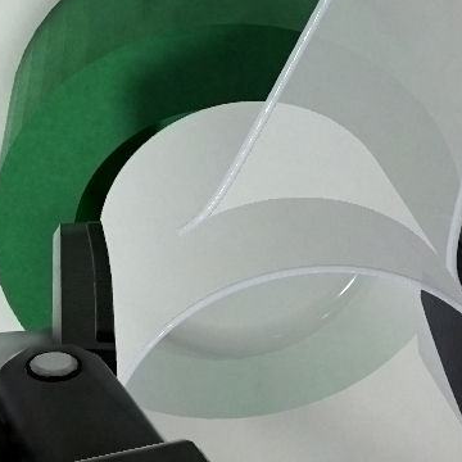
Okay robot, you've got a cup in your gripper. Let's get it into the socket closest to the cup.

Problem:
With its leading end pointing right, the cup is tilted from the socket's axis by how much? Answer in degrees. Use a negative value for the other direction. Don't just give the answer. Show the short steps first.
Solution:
Leading end at (242, 225)
30 mm back along its center line: (280, 346)
If it were straight, that would be at (264, 352)
The difference has a component of 17.5 px right
At about 7.83 px/mm, that's 17.5 / 7.83 = 2.2 mm
Its back end leans asin(2.2 / 30) = 4° that way, so its leading end points left
Answer: -4

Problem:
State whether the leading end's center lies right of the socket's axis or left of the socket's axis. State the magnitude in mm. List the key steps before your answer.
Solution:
Leading end at (242, 225), socket at (223, 240)
Gap along the axis ≈ 3.0 mm
Pushed straight in, it lands at (240, 214)
Its miss has a component of 20.7 px right
Scale that way ≈ 6.52 px/mm
Offset = 20.7 / 6.52 = 3.2 mm
Answer: 3.2 mm right

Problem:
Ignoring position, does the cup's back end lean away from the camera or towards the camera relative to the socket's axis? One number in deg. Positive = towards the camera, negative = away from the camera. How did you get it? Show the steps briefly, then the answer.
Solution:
If it were straight, the cup would be seen about 33° from end-on
It's seen about 33° from end-on
Its back end leans 33 - 33 = 0°
Answer: 0

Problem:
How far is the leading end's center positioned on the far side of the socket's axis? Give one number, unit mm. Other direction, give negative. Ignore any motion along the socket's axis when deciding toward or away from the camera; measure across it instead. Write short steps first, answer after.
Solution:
Leading end at (242, 225), socket at (223, 240)
Gap along the axis ≈ 3.0 mm
Pushed straight in, it lands at (240, 214)
Its miss has a component of 23.6 px towards the camera
Scale that way ≈ 5.44 px/mm
Offset = 23.6 / 5.44 = 4.3 mm
Answer: -4.3
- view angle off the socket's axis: 34°
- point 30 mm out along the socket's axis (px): (241, 366)
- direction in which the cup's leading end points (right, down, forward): [-0.03, -0.42, 0.91]
